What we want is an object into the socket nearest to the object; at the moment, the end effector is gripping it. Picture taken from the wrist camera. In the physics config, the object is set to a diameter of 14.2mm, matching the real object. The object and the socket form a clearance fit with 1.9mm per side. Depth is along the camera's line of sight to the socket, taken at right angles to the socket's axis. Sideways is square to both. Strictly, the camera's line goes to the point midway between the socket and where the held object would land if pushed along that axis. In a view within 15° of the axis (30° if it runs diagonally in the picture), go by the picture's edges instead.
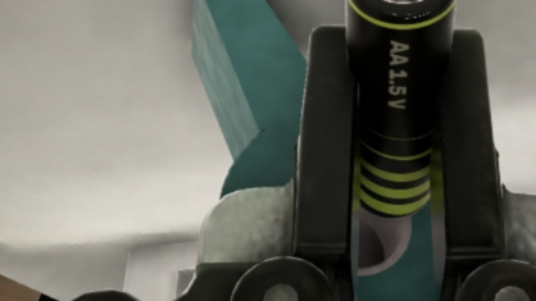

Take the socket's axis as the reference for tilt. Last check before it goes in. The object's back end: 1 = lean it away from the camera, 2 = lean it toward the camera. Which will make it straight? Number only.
2

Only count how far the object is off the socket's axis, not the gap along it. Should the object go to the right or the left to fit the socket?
It should go to the left.

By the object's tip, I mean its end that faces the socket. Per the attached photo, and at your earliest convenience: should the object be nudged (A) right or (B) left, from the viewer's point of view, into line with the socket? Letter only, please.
B

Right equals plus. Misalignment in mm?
3.0 mm

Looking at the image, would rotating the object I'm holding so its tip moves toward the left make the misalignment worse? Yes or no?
No
